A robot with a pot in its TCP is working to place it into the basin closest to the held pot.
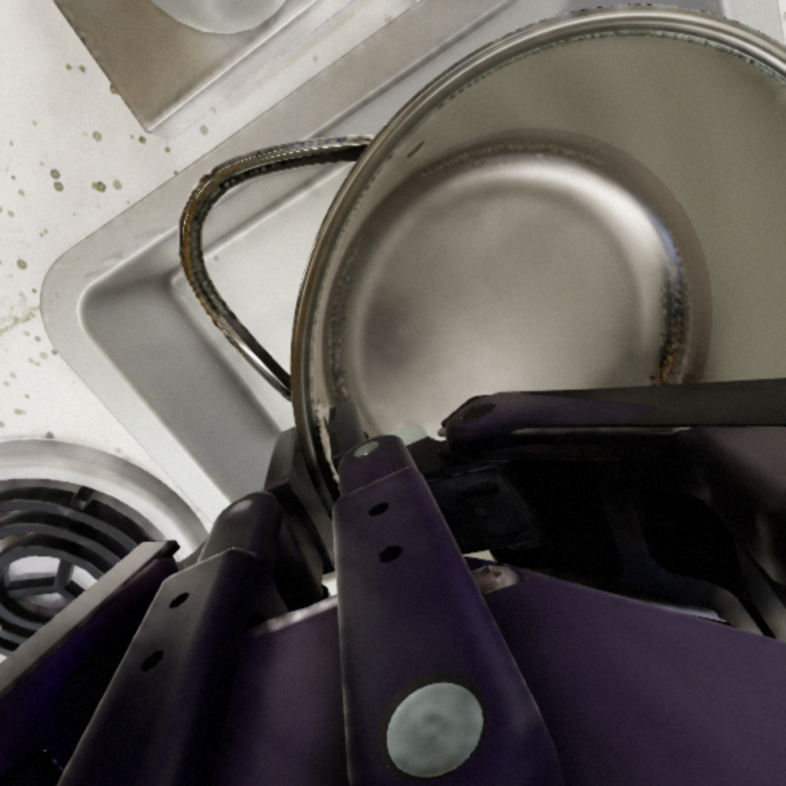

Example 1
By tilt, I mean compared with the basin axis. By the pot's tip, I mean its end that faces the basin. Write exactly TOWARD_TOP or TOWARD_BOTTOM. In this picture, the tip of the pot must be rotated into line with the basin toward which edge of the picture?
TOWARD_TOP
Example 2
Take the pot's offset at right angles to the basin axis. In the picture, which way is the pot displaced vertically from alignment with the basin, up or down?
Up
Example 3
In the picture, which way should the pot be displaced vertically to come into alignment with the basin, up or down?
Down
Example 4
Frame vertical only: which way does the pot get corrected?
Toward the bottom
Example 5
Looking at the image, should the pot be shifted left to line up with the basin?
Yes
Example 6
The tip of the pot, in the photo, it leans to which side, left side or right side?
left
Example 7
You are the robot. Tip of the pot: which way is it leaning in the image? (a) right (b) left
b
